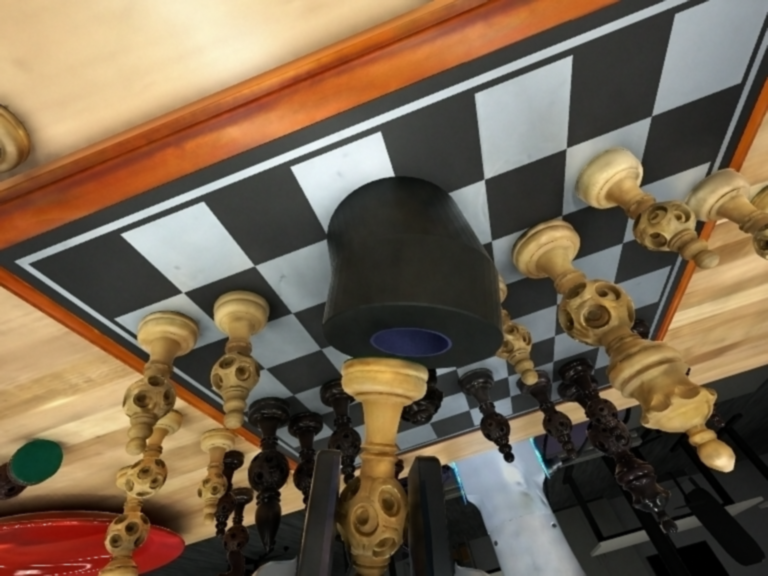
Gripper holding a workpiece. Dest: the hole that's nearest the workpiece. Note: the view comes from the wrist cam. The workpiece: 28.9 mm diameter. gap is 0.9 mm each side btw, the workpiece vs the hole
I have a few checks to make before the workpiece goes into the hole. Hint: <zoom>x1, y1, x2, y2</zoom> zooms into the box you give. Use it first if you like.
<zoom>150, 146, 580, 576</zoom>
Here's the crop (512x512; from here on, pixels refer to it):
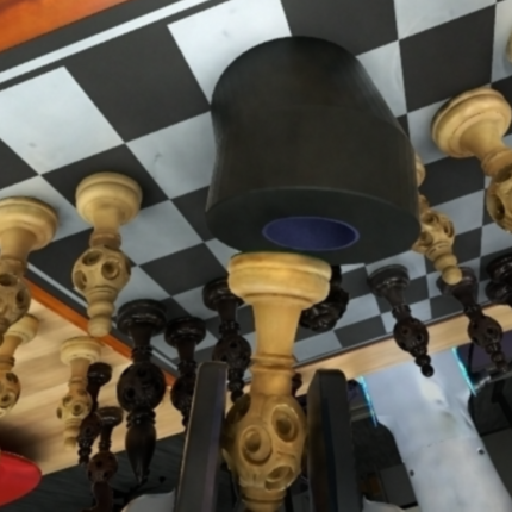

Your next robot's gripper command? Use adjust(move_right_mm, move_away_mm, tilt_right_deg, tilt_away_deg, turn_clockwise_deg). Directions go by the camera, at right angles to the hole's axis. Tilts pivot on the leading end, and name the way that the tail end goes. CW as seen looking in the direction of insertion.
adjust(8.8, 22.1, -1, -3, 0)
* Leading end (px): (280, 262)
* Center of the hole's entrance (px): (310, 234)
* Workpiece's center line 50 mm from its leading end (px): (266, 473)
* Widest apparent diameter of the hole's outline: 89 px
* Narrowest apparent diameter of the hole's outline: 31 px
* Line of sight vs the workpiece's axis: 77 degrees
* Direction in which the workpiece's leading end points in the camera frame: [0.07, -0.90, 0.43]
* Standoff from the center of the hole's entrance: 17.0 mm
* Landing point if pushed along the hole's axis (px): (284, 207)
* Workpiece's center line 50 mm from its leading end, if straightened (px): (263, 475)
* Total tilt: 3 degrees
